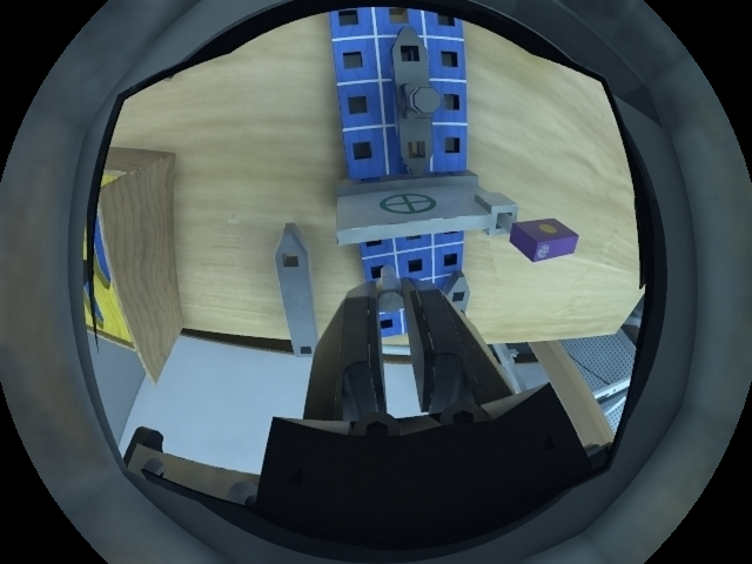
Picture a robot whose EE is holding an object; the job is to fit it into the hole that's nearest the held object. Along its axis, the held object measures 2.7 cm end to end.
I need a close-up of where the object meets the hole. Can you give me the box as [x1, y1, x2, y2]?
[320, 190, 450, 320]
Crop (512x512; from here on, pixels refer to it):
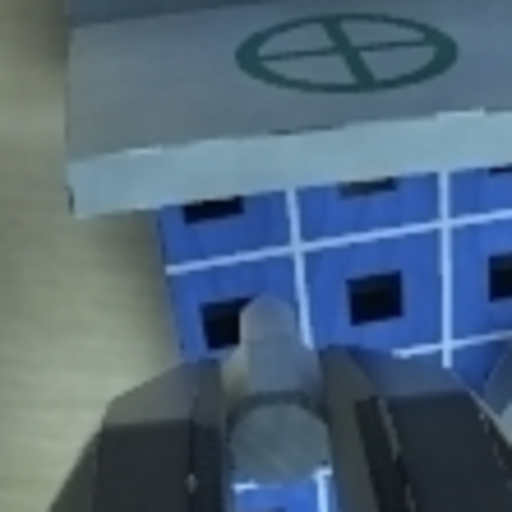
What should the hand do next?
Swing the object's rear end 5° right and 7° away from the camera, pivoting on its leading end. Move the object 3.4 mm left and 2.2 mm toward the camera. Then guide it straight in.
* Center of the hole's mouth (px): (210, 192)
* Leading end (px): (266, 309)
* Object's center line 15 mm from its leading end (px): (273, 378)
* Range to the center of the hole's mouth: 14.4 cm
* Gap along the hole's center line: 27.1 mm
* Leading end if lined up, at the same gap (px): (234, 301)
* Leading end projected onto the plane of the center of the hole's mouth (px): (237, 200)
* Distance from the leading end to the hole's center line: 4.0 mm
